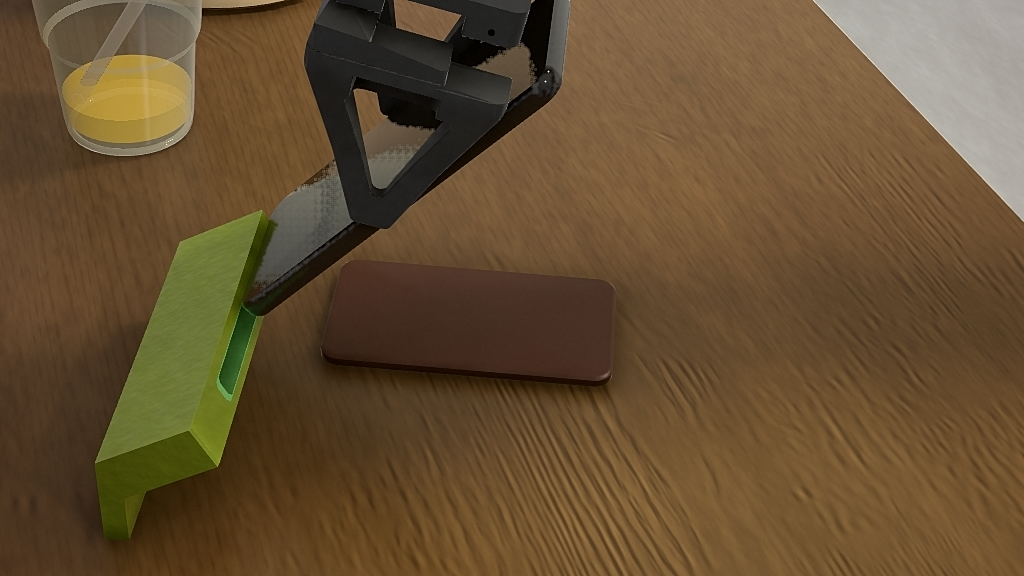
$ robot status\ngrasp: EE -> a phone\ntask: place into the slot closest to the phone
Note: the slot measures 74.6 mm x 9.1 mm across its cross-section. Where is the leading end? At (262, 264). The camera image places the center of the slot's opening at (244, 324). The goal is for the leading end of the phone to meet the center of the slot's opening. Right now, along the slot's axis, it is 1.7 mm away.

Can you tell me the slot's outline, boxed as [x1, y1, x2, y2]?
[219, 260, 267, 393]
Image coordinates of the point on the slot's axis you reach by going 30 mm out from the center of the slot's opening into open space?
(312, 299)
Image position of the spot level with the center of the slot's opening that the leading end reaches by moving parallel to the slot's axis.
(258, 265)
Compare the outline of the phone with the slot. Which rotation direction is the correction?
Counterclockwise
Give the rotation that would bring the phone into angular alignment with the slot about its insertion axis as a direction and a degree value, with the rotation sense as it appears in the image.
anticlockwise 2 deg
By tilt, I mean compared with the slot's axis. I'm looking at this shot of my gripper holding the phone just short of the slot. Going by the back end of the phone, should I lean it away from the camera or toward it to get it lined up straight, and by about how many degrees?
Away from the camera, 7°
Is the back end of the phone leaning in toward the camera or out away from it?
toward
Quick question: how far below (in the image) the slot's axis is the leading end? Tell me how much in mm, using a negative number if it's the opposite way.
-19.2
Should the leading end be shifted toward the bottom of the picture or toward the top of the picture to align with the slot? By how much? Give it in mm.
19.2 mm down
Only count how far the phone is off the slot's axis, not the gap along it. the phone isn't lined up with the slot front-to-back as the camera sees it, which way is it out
back, away from the camera
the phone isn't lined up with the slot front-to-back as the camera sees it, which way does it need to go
forward, toward the camera
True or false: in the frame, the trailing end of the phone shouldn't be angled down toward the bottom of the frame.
False
